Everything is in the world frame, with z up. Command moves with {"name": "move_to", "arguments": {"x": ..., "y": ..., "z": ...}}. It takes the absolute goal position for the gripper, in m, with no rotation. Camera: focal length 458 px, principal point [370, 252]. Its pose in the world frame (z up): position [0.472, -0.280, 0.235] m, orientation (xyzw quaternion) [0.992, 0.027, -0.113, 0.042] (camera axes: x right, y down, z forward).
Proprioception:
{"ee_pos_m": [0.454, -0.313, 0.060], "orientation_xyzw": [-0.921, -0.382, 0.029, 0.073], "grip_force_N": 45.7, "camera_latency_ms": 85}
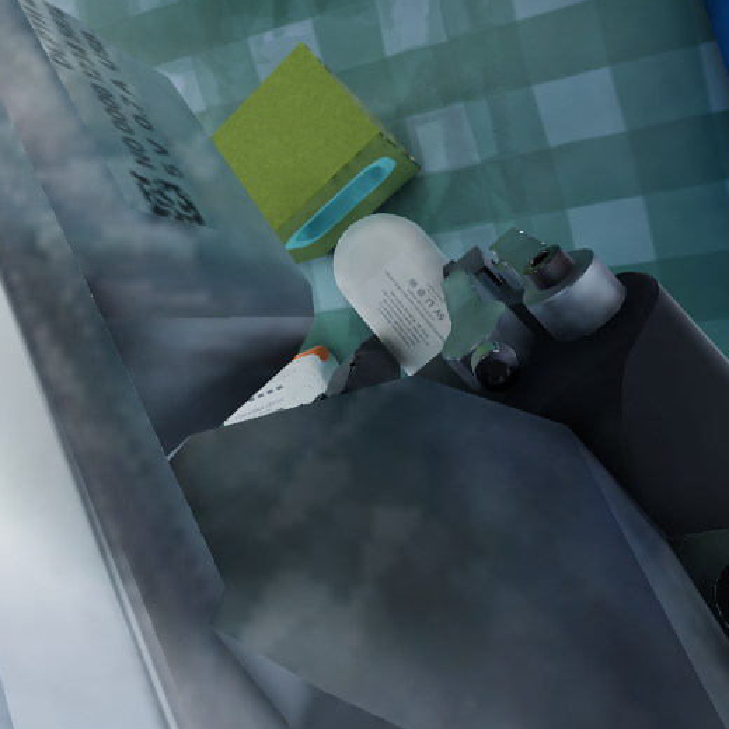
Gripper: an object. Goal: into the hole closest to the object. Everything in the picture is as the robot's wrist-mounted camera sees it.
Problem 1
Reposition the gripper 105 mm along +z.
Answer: {"name": "move_to", "arguments": {"x": 0.454, "y": -0.313, "z": 0.165}}
